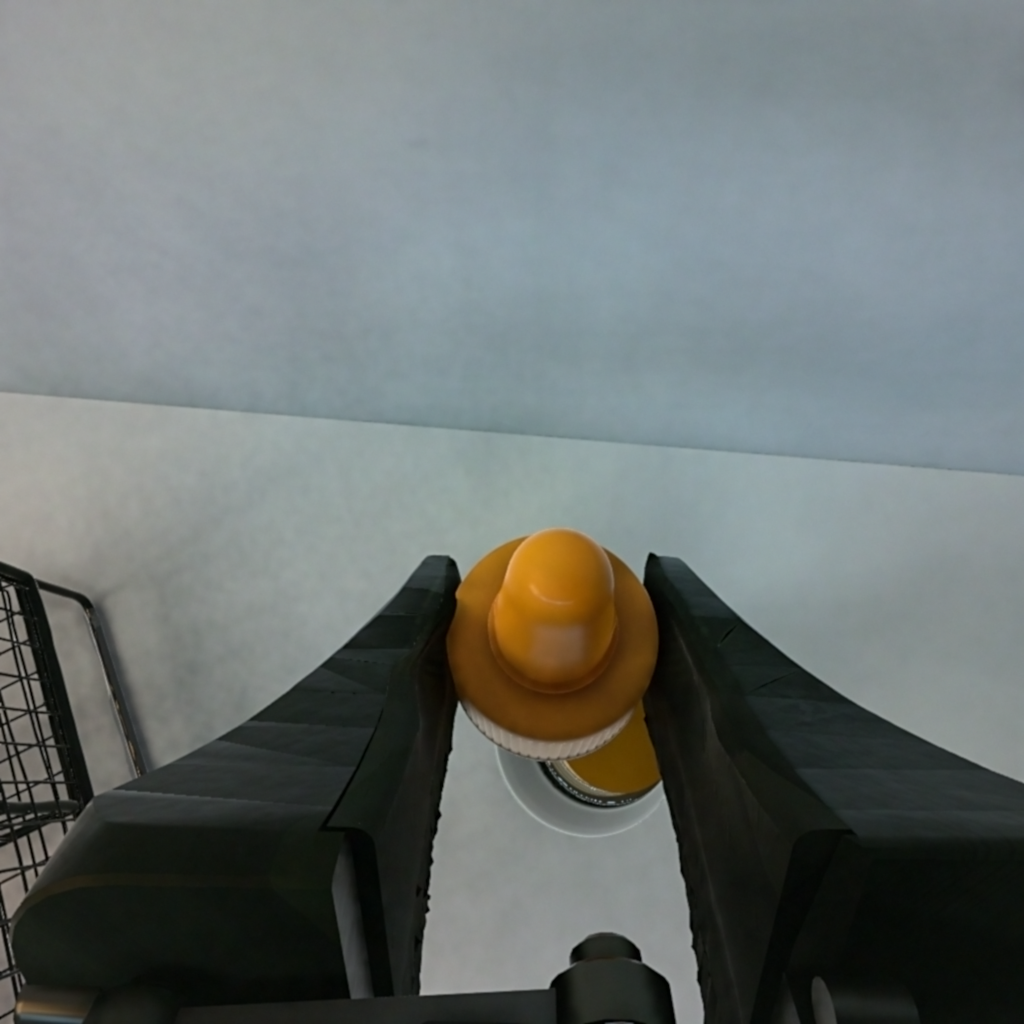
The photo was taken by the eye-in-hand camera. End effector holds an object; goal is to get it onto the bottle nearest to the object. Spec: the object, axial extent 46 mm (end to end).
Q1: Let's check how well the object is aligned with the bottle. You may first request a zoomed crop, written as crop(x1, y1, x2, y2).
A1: crop(350, 500, 780, 930)
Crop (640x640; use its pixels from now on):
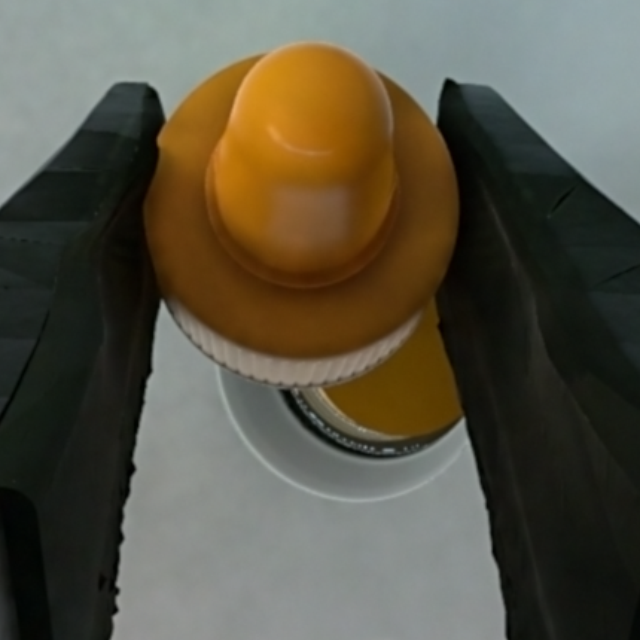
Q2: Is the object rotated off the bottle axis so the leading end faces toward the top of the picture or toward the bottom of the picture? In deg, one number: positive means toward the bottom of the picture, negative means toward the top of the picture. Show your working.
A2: Leading end at (294, 237)
30 mm back along its center line: (308, 163)
If it were straight, that would be at (308, 193)
The difference has a component of 30.1 px toward the top of the picture
At about 11.84 px/mm, that's 30.1 / 11.84 = 2.5 mm
Its tail end leans asin(2.5 / 30) = 5° that way, so its leading end points toward the bottom of the picture
Answer: 5
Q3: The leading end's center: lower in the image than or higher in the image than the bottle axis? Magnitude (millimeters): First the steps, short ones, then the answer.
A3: Leading end at (294, 237), bottle at (398, 337)
Gap along the axis ≈ 34.1 mm
Pushed straight on, it lands at (285, 267)
Its miss has a component of 70.0 px toward the top of the picture
Scale that way ≈ 7.41 px/mm
Offset = 70.0 / 7.41 = 9.4 mm
Answer: 9.4 mm higher
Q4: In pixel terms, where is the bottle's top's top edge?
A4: (394, 243)
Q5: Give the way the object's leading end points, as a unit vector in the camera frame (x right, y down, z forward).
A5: [0.01, 0.40, 0.92]
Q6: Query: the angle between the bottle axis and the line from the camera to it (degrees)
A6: 8
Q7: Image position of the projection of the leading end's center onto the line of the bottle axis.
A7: (440, 326)
